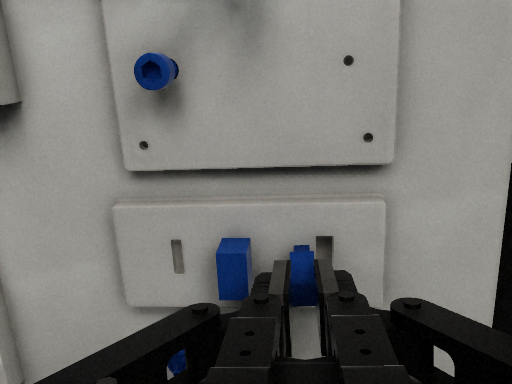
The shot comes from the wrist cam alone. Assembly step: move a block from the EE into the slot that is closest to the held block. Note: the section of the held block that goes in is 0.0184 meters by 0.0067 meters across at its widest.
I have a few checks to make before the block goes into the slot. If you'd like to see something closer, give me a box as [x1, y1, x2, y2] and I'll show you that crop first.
[260, 220, 360, 320]
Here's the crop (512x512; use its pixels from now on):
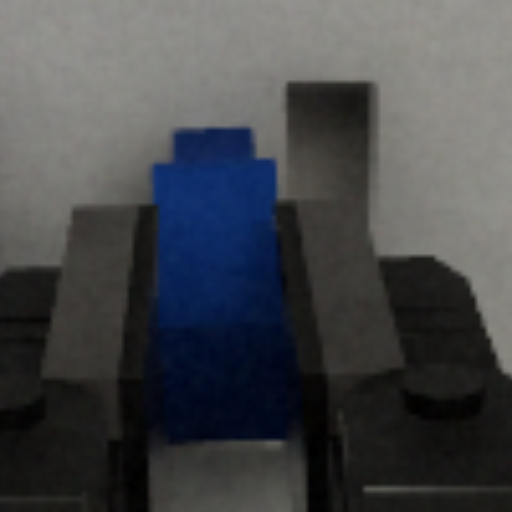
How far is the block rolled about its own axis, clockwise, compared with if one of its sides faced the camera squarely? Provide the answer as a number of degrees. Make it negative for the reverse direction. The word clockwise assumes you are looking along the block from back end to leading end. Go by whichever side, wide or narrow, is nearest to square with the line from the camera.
-1
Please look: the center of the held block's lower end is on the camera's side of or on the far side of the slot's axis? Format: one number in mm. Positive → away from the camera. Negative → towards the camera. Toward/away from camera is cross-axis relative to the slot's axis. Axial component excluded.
3
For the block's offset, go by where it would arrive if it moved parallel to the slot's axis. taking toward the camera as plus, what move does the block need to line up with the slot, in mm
+3 mm
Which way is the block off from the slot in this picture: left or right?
left
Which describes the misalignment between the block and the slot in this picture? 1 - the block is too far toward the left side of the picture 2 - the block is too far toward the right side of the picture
1
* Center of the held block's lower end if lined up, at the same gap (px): [332, 191]
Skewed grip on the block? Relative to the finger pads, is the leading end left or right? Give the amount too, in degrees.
0°
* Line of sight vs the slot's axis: 26°
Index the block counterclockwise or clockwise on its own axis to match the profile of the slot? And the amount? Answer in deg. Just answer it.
1° clockwise
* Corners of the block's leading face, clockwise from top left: [171, 130], [252, 126], [263, 326], [184, 328]
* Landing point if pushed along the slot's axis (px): [218, 228]
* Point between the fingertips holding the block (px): [223, 356]
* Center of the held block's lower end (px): [218, 229]
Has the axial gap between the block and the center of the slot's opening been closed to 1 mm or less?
Yes
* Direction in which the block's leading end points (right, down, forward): [0.08, -0.29, 0.95]
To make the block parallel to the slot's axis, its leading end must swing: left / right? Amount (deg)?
1° right
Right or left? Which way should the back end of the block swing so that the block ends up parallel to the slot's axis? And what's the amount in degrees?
1° left
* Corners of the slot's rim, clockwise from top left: [283, 85], [375, 83], [380, 293], [291, 295]
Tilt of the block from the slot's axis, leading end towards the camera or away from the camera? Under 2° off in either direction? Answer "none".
none
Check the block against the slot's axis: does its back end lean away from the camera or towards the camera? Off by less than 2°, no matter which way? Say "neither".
neither
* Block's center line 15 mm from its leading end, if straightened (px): [219, 315]
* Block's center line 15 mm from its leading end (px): [221, 314]
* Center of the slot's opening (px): [332, 190]
